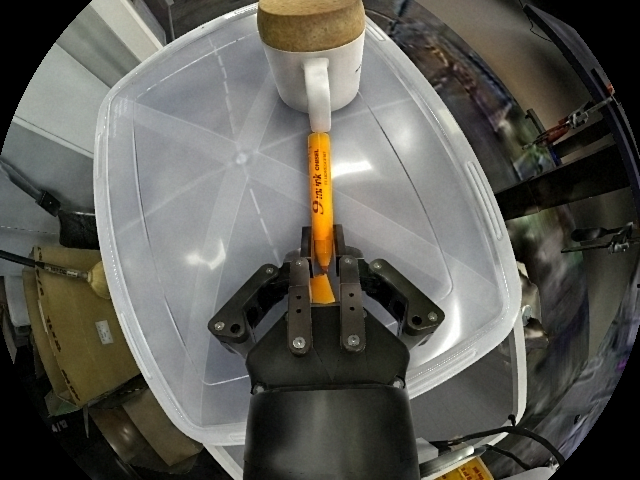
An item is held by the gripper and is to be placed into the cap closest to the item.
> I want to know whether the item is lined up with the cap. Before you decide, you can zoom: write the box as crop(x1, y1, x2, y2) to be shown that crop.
crop(260, 210, 360, 310)
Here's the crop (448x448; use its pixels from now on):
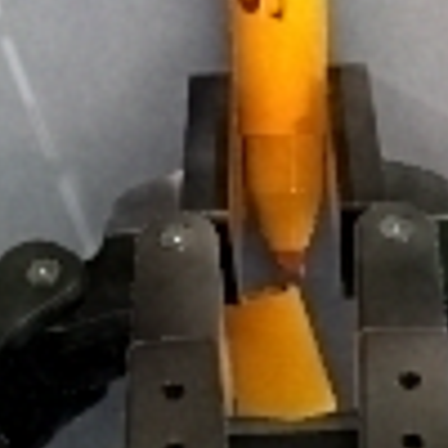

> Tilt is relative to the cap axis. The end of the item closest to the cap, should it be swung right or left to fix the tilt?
It should be swung right.

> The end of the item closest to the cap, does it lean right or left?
It leans left.

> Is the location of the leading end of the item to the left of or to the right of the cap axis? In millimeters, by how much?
7.8 mm right

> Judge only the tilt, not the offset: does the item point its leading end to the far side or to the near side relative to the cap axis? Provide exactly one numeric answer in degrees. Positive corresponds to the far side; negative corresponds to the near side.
5

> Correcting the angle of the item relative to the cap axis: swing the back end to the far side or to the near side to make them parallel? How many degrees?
5 degrees to the far side
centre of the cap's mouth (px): (255, 296)
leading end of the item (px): (292, 274)
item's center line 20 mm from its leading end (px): (288, 167)
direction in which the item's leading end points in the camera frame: [0.04, 1.00, 0.02]
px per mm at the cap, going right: 5.3
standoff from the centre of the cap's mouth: 2.4 mm
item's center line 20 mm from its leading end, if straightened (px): (264, 170)
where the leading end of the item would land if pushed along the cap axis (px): (296, 287)
